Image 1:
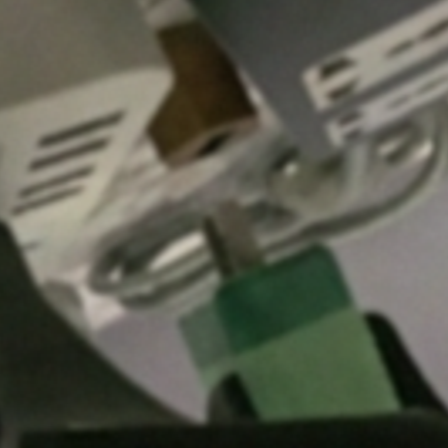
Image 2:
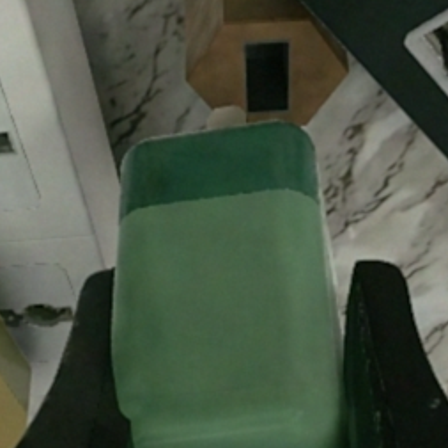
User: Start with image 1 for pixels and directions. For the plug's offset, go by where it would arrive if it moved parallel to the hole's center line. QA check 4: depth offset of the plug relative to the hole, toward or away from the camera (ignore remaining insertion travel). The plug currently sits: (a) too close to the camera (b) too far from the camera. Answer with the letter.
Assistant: a
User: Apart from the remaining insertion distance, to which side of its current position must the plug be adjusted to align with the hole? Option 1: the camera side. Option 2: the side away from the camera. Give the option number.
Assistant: 2
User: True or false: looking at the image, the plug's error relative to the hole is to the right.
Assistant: False
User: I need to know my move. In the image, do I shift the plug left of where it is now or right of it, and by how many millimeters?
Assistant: Right of it, 5 mm
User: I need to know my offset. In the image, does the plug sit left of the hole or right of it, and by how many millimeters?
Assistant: Left of it, 5 mm
